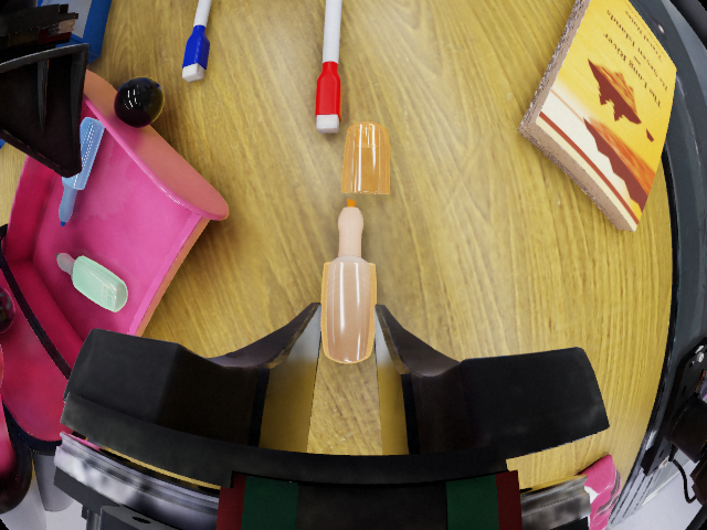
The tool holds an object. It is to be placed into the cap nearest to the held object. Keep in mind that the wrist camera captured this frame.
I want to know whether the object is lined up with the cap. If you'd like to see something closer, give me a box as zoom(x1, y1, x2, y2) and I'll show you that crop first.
zoom(300, 160, 420, 280)
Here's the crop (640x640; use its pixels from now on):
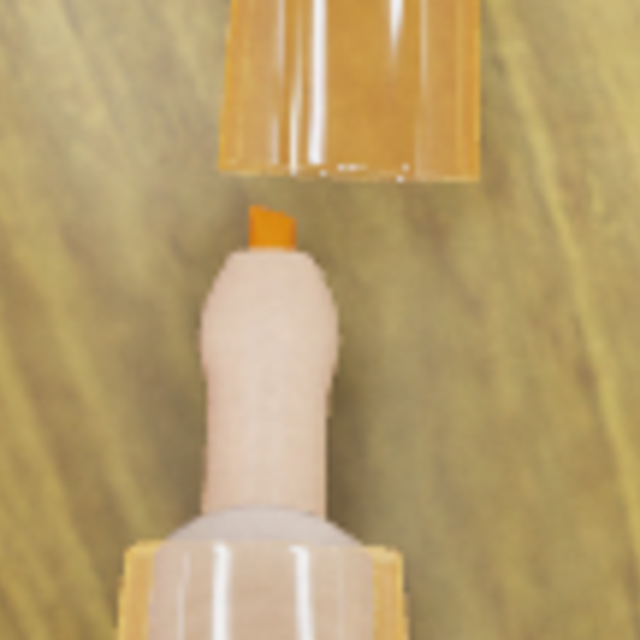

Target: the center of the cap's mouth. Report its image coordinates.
[347, 174]

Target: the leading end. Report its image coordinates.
[272, 206]

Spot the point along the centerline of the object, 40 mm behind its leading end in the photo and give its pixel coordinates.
[262, 622]

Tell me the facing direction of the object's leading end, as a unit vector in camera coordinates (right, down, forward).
[0.02, -0.99, 0.11]

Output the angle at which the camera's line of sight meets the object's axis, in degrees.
71 degrees

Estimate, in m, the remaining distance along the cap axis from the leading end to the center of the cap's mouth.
0.0034 m

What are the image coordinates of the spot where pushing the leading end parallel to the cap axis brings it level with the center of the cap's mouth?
[273, 171]

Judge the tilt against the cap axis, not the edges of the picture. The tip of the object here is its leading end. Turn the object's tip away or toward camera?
toward

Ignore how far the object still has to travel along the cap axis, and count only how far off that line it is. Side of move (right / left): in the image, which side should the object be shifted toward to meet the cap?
Right

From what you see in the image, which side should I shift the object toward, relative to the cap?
The right
